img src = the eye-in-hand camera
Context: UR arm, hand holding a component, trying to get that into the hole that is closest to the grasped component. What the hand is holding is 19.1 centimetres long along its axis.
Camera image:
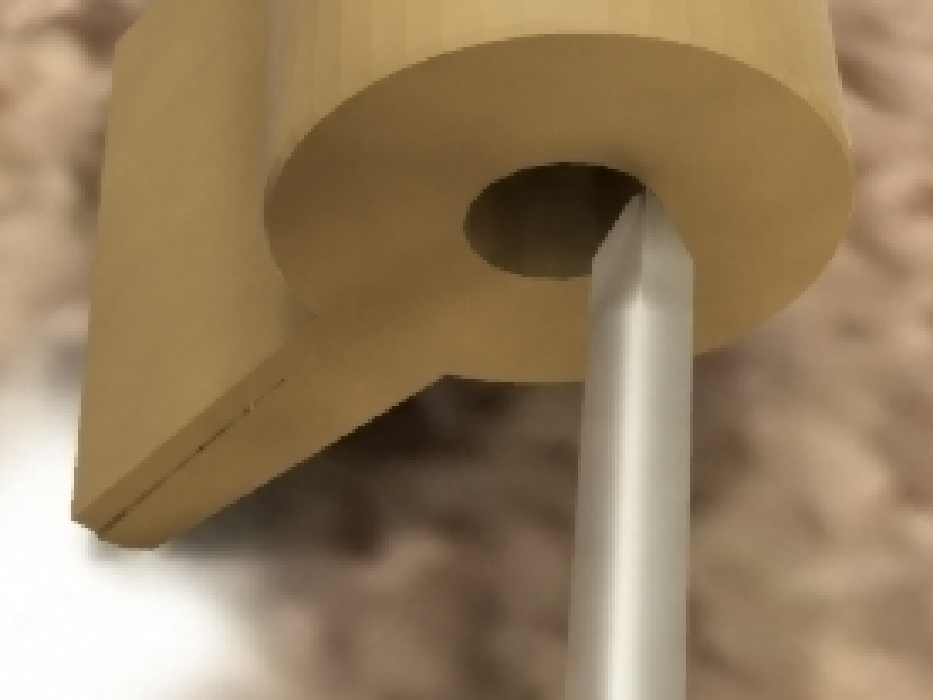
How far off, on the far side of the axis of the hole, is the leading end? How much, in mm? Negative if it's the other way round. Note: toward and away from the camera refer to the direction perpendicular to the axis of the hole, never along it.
-3.6

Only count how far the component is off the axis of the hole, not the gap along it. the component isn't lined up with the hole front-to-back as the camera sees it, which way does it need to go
back, away from the camera

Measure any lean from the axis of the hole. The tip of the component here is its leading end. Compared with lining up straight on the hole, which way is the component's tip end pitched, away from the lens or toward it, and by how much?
Away from the lens, 9°

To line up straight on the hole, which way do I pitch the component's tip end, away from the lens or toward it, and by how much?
Toward the lens, 9°

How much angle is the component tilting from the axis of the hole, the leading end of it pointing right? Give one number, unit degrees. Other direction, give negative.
6

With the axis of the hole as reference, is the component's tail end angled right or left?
Left
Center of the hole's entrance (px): (563, 222)
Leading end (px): (645, 197)
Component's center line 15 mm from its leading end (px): (636, 428)
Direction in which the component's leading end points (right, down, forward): [0.02, -0.60, 0.80]
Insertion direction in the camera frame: [-0.08, -0.71, 0.70]
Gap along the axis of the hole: 1.5 mm
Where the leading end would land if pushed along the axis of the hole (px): (643, 174)
